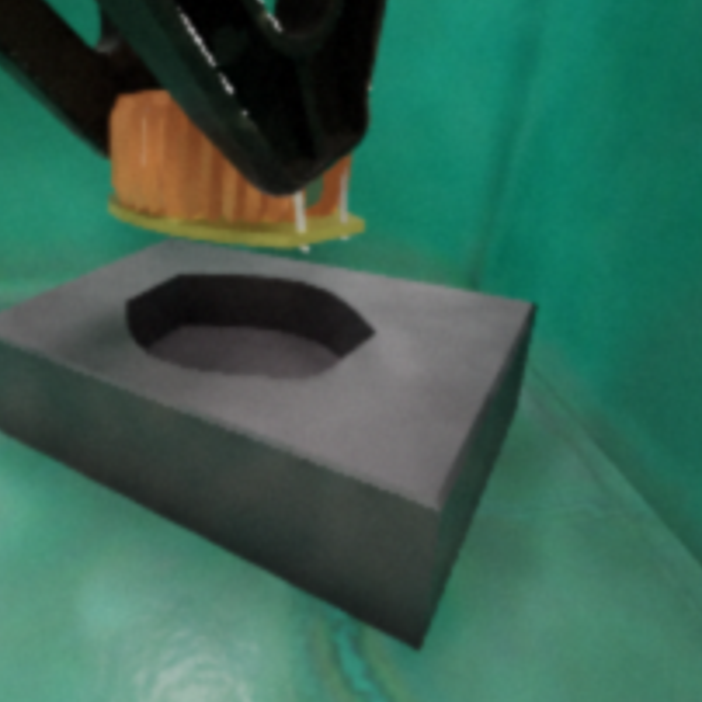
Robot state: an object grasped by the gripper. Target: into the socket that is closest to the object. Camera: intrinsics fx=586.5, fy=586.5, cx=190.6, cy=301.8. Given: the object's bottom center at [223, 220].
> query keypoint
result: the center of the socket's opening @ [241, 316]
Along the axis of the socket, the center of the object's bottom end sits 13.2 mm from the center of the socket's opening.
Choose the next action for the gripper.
Tilt the object's back end 5° left and 5° to the near side, pivoting on its bottom. Shift the object 2.1 mm right and 2.4 mm to the near side. Then push it straight in.
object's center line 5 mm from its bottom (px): [225, 182]
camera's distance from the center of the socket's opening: 8.2 cm
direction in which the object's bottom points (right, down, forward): [-0.04, 0.94, 0.33]
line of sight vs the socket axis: 65°
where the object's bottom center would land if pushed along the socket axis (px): [226, 309]
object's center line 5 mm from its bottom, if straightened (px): [222, 183]
